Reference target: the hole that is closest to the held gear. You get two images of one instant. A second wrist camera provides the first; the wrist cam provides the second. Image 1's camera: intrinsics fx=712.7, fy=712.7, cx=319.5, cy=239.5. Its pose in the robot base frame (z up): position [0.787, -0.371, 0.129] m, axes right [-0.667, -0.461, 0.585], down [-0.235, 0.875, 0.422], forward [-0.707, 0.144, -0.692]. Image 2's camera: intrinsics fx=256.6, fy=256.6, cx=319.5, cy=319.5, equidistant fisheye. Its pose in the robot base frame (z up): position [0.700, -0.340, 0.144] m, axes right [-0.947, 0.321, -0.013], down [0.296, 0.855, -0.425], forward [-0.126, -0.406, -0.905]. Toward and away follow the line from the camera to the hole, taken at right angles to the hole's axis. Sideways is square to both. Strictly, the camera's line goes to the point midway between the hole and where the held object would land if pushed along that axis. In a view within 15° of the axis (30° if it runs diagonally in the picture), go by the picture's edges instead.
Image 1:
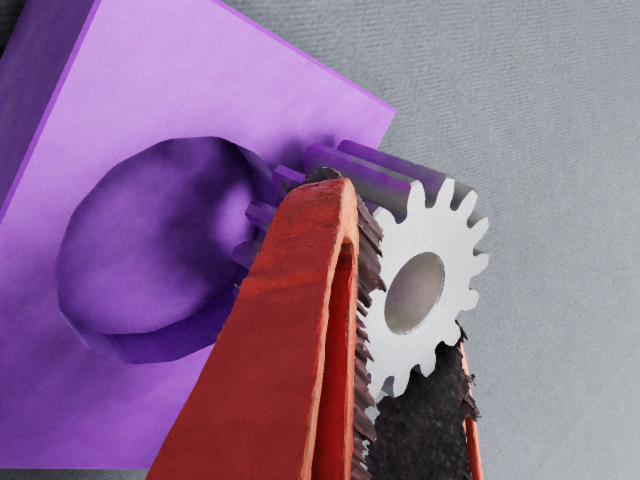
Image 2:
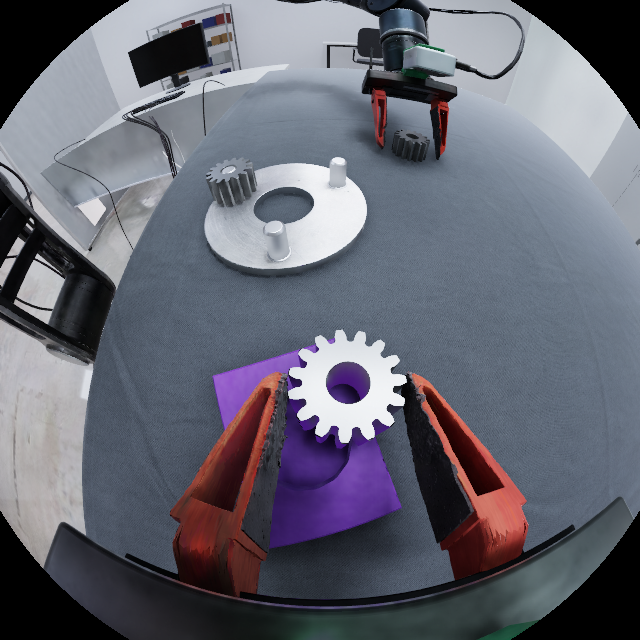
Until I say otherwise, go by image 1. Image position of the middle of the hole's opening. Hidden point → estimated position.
[182, 256]
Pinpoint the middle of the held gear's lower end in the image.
[318, 244]
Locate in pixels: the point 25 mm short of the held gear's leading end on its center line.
[412, 292]
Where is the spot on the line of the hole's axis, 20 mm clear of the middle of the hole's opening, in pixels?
[238, 310]
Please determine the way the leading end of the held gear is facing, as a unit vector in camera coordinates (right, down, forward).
[-0.66, -0.33, 0.67]
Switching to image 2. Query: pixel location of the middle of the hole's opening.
[300, 442]
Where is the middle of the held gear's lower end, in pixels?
[342, 400]
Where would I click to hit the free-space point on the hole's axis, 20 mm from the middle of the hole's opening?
[295, 444]
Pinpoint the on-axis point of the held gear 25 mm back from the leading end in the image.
[348, 382]
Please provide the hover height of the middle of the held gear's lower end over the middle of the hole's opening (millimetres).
5.9 mm
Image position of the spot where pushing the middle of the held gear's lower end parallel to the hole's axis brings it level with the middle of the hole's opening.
[341, 401]
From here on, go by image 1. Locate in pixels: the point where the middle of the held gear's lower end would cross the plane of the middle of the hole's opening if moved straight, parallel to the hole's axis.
[301, 231]
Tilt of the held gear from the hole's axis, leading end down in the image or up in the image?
Down
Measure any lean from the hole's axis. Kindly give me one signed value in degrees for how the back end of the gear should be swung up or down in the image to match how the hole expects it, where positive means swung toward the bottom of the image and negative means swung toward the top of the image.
+7°
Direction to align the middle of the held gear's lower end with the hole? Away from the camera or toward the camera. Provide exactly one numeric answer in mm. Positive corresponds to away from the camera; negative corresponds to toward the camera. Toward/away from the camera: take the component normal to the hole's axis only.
-19.2
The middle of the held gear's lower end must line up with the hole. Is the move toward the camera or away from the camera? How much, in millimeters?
Toward, 19.2 mm
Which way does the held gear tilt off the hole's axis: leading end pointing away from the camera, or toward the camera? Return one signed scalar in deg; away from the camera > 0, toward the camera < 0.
0
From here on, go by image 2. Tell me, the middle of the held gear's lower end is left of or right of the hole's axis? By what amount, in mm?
Right, 18.7 mm
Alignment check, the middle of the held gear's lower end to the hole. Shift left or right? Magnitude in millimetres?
Left, 18.7 mm
